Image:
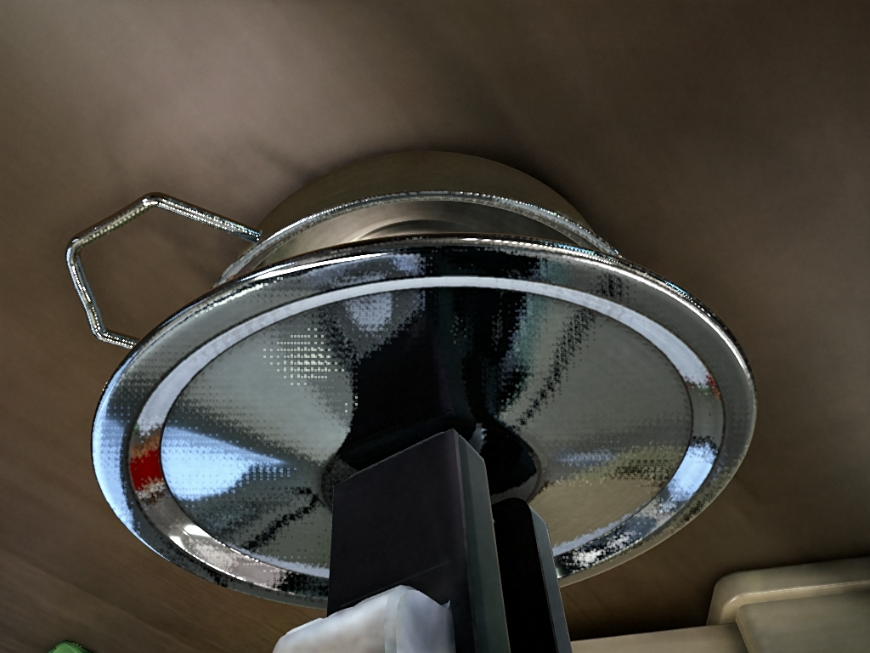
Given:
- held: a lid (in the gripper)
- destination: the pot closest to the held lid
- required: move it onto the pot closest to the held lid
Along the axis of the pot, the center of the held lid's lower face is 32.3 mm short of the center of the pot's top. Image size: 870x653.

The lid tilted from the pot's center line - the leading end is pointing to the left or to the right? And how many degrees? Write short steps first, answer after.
Leading end at (431, 470)
10 mm back along its center line: (435, 528)
If it were straight, that would be at (434, 522)
The difference has a component of 0.6 px to the right
At about 6.81 px/mm, that's 0.6 / 6.81 = 0.1 mm
Its rear end leans asin(0.1 / 10) = 1° that way, so its leading end points to the left
Answer: Left, 1 deg
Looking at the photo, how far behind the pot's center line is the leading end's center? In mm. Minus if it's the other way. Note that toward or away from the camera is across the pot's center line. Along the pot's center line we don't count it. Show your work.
Leading end at (431, 470), pot at (428, 408)
Gap along the axis ≈ 32.3 mm
Pushed straight on, it lands at (421, 338)
Its miss has a component of 69.4 px toward the viewer
Scale that way ≈ 3.75 px/mm
Offset = 69.4 / 3.75 = 18.5 mm
Answer: -18.5
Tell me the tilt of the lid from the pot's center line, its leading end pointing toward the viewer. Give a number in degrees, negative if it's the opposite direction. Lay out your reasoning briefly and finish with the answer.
If it were straight, the lid would be seen about 49° from end-on
It's seen about 58° from end-on
Its rear end leans 58 - 49 = 9° away from the viewer, so its leading end points toward the viewer
Answer: +9
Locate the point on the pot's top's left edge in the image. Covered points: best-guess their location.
(183, 426)
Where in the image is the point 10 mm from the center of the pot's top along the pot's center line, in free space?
(431, 444)
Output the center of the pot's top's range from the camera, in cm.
15.5 cm
